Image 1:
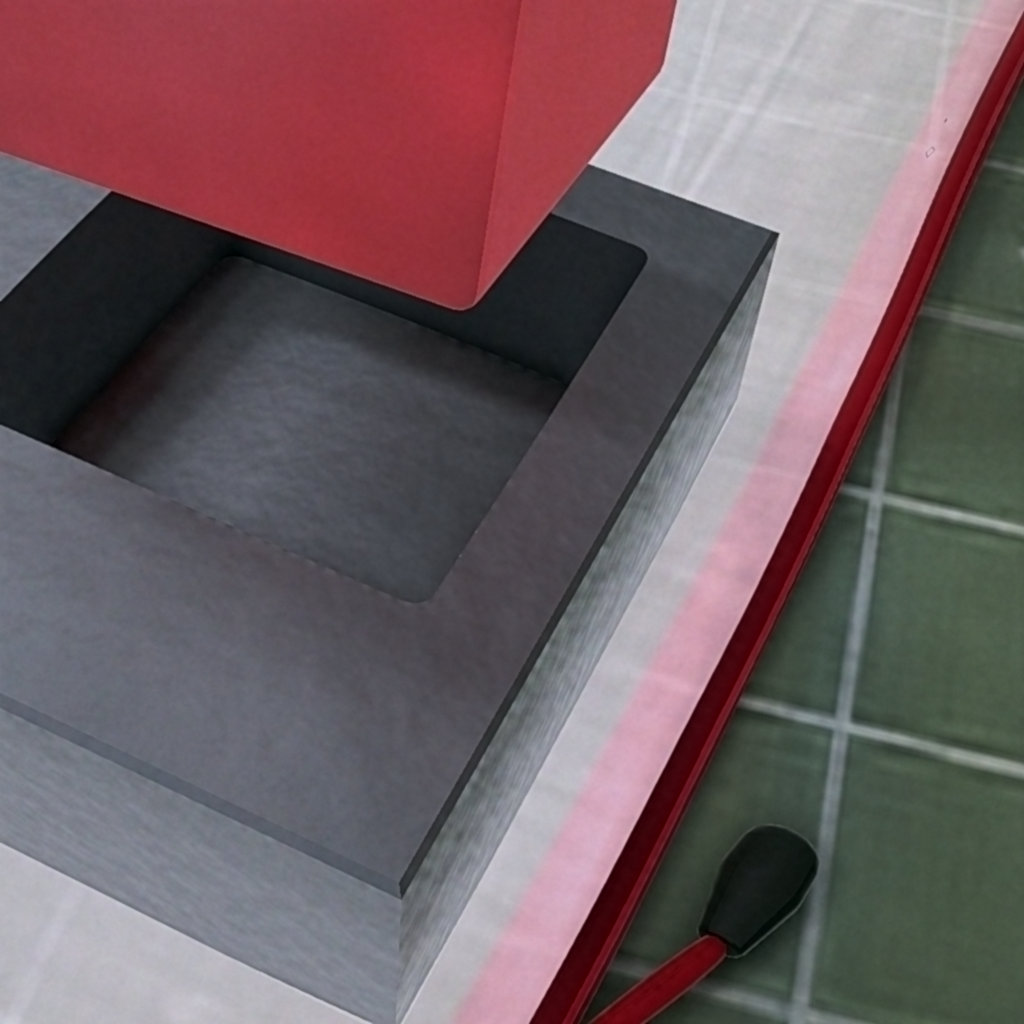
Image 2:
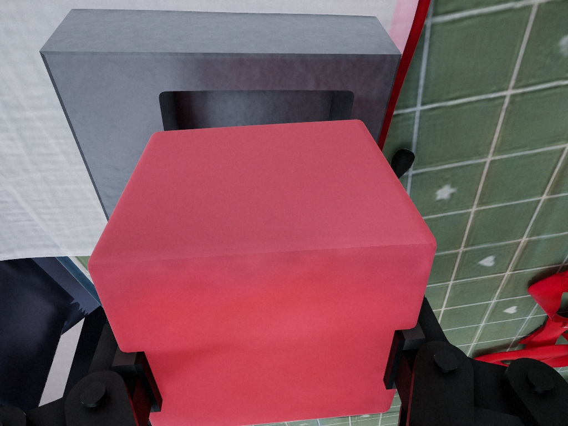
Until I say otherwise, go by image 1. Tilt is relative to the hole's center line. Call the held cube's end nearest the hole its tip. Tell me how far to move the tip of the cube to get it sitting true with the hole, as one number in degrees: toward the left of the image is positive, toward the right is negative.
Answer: -4°

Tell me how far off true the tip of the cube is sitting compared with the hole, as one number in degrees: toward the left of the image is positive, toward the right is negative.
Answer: 4°

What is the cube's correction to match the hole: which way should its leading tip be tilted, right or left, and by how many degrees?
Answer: Right, 4 degrees

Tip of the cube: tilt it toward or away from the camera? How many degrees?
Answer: Away, 9°

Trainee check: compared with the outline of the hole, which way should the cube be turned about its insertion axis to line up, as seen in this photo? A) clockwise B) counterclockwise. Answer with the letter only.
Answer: A

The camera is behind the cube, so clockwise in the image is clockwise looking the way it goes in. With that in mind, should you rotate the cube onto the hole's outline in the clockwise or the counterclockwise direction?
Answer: Rotate it in the clockwise direction.

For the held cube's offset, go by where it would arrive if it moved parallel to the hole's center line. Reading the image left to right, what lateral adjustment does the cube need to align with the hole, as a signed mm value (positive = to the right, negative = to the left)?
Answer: -3.3 mm

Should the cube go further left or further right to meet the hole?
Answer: left

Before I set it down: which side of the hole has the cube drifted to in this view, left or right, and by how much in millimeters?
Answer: Right, 3.3 millimeters

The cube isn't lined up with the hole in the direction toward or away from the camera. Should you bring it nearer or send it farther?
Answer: Nearer
